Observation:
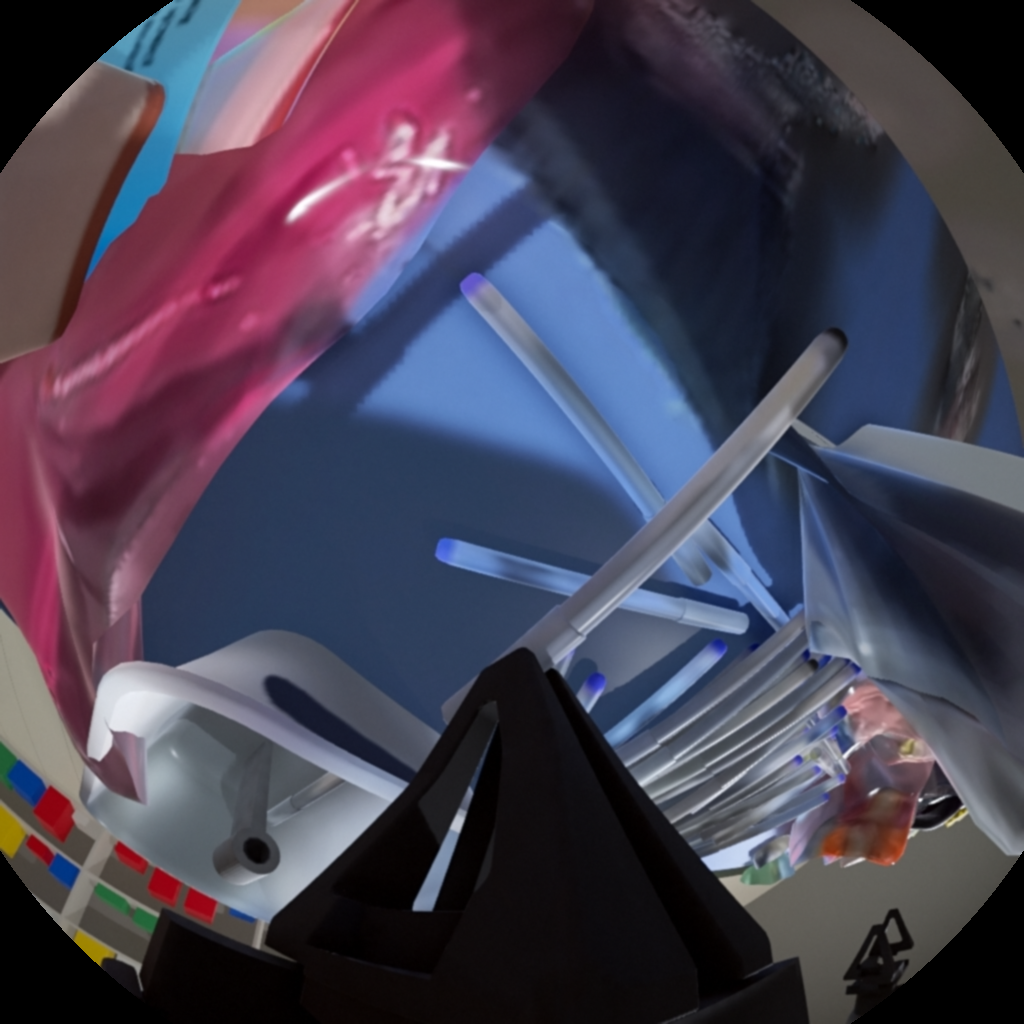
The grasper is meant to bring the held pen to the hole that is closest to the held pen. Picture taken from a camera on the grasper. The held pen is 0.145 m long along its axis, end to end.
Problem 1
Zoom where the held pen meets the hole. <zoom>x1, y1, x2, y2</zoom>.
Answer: <zoom>130, 440, 650, 960</zoom>
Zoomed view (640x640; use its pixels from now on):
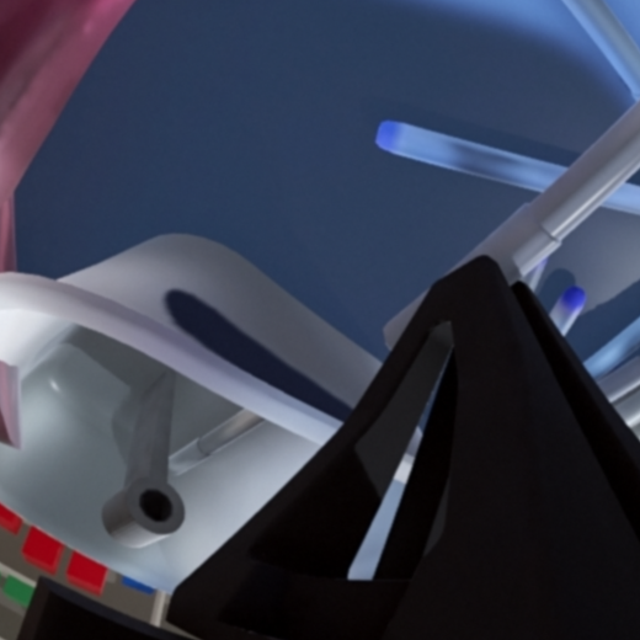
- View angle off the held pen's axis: 57.0°
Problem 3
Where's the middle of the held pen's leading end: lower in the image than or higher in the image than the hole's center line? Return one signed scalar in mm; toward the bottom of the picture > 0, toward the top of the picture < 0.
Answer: -5
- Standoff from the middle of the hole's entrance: 129 mm
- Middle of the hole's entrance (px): (156, 505)
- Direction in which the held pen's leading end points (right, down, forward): [-0.70, 0.70, 0.14]
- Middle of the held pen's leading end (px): (396, 345)
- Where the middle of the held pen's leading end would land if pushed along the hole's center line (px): (166, 500)
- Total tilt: 0.5°
